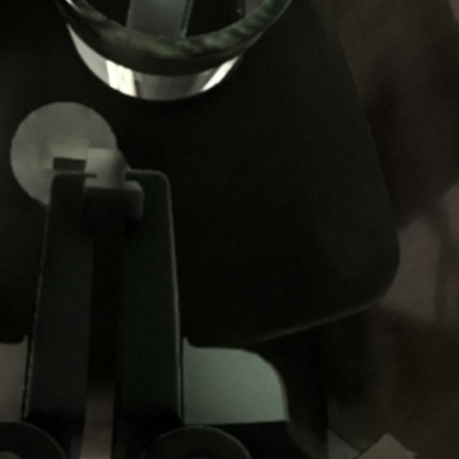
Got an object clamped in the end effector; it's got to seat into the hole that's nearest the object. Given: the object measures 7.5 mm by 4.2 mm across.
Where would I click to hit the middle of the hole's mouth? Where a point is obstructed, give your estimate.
(63, 153)
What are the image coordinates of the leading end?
(103, 158)
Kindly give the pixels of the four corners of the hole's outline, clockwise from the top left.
(41, 134), (89, 138), (85, 172), (37, 167)
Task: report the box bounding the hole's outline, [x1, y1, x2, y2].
[37, 134, 89, 172]
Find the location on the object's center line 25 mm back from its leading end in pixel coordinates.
(106, 172)
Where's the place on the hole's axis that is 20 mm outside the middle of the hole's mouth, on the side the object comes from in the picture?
(54, 133)
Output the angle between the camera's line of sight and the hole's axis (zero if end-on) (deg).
12.1
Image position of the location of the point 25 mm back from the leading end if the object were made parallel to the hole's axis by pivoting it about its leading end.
(100, 133)
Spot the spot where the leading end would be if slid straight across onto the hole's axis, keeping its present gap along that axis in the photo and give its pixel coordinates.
(61, 150)
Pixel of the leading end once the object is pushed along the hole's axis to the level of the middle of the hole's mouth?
(104, 161)
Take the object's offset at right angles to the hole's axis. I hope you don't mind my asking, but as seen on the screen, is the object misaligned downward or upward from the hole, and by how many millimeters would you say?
Downward, 2 mm
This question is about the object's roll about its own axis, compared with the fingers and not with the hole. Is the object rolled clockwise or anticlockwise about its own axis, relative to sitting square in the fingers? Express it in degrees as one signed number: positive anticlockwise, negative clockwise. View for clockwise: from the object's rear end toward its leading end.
-1.5
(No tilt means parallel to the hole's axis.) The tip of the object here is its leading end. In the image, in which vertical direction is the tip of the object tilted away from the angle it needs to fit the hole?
Up
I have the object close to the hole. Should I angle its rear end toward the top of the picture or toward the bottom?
Top
